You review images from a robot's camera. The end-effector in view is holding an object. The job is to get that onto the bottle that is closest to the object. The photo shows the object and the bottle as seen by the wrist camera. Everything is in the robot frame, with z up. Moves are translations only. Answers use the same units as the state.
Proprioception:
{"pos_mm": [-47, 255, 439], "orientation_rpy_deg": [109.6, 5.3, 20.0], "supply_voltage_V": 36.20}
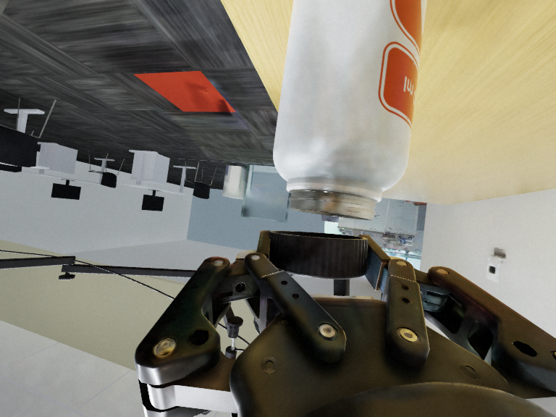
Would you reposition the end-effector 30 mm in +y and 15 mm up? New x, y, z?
[-47, 285, 454]

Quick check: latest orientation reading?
[109.6, 5.3, 20.0]
